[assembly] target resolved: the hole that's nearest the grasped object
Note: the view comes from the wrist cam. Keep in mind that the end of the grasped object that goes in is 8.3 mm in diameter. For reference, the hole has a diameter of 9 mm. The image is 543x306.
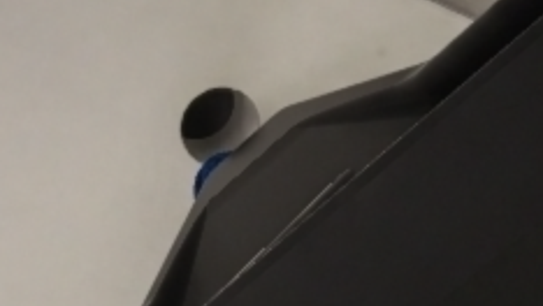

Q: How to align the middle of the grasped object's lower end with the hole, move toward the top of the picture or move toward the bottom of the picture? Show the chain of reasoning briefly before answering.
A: Leading end at [228, 188], hole at [221, 127]
Gap along the axis ≈ 6.8 mm
Pushed straight in, it lands at [215, 173]
Its miss has a component of 45.5 px toward the bottom of the picture
Scale that way ≈ 8.68 px/mm
Offset = 45.5 / 8.68 = 5.2 mm
So: up
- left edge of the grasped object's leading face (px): [191, 191]
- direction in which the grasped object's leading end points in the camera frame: [-0.31, -0.01, 0.95]
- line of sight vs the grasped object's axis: 17 degrees
